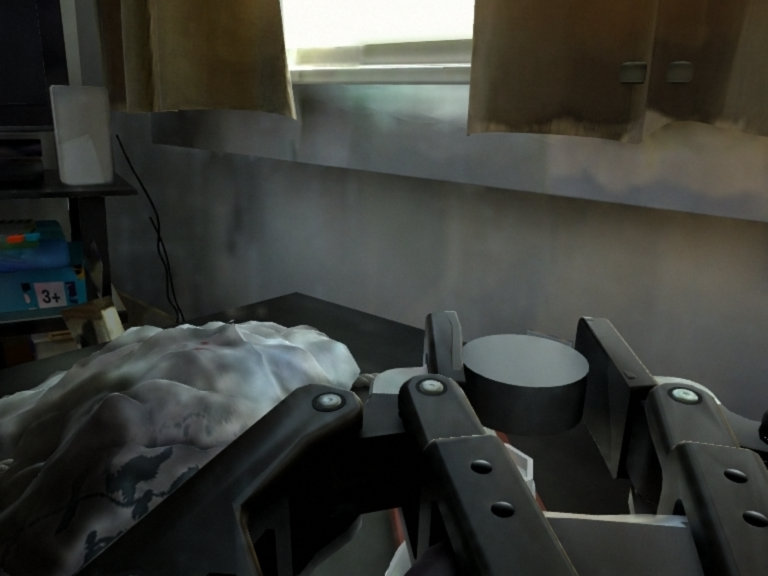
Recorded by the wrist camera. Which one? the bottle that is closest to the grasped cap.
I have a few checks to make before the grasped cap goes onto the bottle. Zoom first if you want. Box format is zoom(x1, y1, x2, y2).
zoom(390, 316, 650, 576)
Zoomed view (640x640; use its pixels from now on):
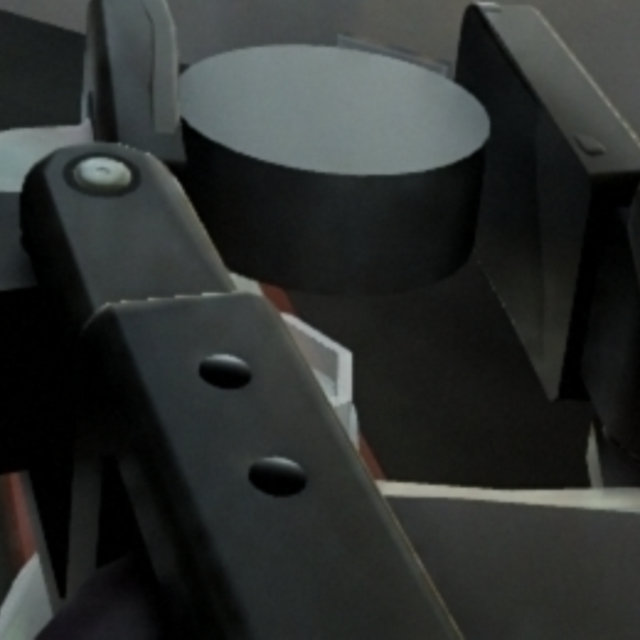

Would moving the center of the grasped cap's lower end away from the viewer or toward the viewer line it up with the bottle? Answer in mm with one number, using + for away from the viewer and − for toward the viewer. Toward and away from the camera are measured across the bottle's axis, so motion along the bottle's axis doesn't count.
6.6

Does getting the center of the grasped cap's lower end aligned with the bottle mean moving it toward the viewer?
No

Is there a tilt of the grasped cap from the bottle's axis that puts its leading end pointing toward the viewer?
No

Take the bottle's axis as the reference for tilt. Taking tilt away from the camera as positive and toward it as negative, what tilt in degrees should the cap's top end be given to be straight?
+3°

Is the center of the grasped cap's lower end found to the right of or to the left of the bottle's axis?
Right

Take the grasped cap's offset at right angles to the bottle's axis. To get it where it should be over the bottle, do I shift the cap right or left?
left

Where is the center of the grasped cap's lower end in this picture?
x=317, y=216

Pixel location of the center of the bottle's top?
x=240, y=360

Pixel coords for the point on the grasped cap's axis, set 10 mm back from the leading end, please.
x=326, y=123

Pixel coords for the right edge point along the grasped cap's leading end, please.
x=474, y=235

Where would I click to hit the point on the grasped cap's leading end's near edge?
x=313, y=294

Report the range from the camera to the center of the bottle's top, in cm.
18.1 cm

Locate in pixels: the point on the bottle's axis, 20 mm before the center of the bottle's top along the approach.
x=255, y=186

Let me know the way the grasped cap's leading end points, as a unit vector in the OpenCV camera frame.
[-0.02, 0.95, 0.32]

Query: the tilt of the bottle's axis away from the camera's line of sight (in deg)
60

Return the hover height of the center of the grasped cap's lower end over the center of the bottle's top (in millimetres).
20.4

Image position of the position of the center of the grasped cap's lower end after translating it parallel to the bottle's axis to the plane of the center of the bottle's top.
x=300, y=402

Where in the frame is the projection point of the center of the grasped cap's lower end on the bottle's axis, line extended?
x=255, y=182
